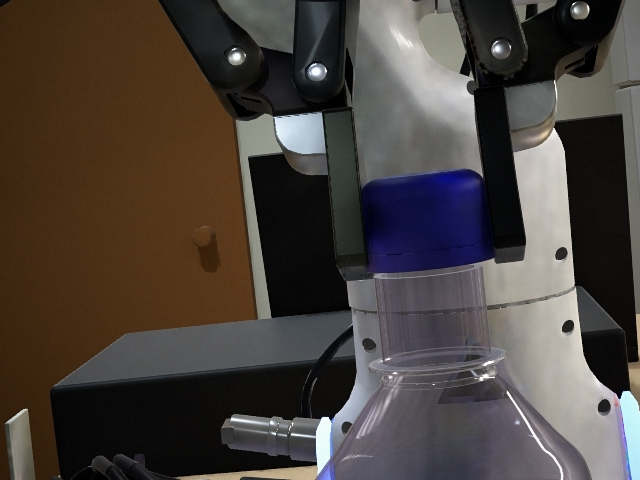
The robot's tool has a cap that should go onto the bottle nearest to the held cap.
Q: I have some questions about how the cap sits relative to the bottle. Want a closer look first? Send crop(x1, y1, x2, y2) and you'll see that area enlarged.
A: crop(310, 100, 550, 340)
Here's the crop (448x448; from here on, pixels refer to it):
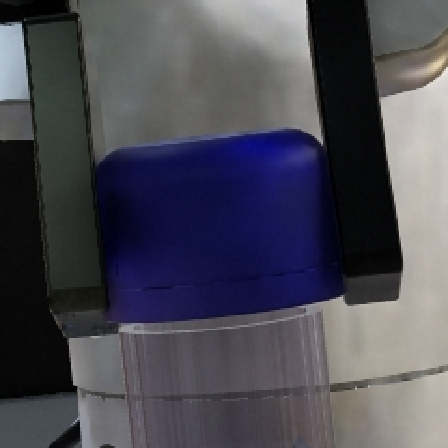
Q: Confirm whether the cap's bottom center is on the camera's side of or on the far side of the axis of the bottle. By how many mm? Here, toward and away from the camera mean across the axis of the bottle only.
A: Can't tell exactly from this view: probably between 7.0 mm to the camera's side and 4.0 mm to the far side. I'd look again from closer, or from another side.
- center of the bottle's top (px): (220, 319)
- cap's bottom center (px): (224, 305)
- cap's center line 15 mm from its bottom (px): (210, 184)
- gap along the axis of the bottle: 1.8 mm
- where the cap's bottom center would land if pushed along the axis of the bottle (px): (226, 319)
